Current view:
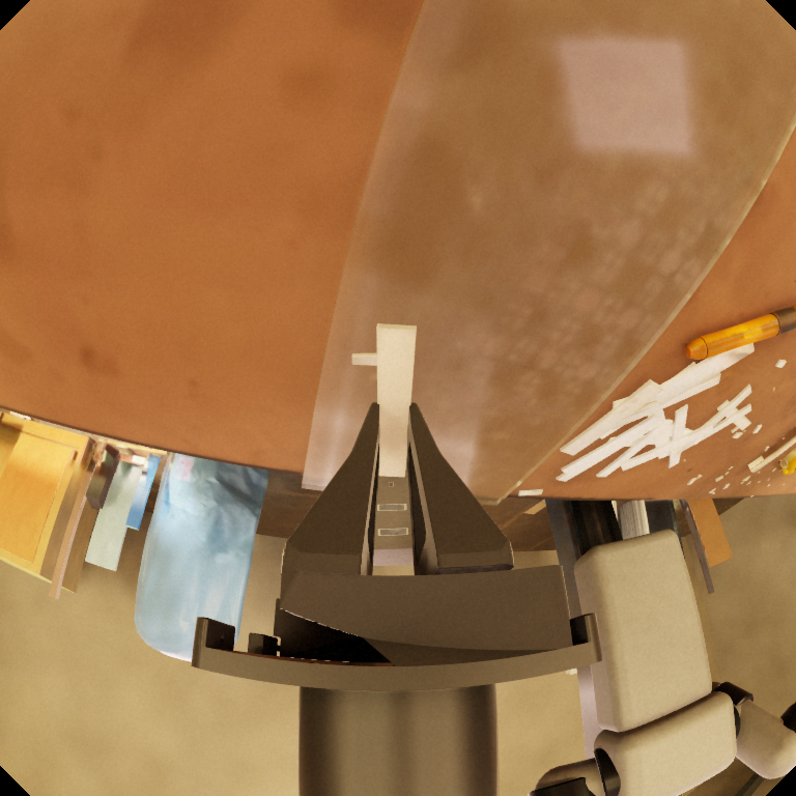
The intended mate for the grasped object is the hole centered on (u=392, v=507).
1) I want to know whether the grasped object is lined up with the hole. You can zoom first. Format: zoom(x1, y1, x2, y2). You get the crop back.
zoom(340, 390, 470, 520)
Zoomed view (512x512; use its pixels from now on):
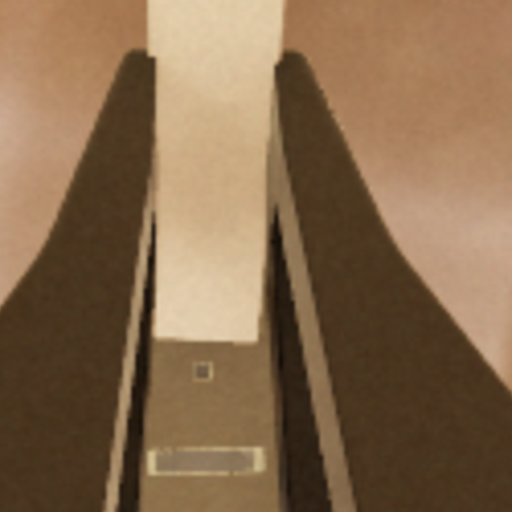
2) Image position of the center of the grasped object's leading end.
(206, 333)
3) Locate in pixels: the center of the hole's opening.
(205, 461)
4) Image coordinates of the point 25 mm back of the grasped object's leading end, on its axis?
(207, 208)
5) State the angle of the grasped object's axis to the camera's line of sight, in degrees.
34
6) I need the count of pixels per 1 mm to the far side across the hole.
6.5
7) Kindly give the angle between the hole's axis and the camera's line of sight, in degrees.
24
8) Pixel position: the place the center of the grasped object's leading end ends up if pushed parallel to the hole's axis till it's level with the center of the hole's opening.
(206, 422)
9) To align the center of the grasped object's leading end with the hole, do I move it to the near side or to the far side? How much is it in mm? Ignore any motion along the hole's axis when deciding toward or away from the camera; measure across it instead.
6.0 mm to the near side
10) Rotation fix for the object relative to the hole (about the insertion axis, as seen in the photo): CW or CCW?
CCW
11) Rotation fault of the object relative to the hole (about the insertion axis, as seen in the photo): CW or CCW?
CW
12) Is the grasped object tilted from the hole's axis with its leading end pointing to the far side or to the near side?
near side
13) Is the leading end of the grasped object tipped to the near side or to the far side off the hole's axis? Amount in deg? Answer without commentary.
5° to the near side
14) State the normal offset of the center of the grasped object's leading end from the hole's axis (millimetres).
6.0
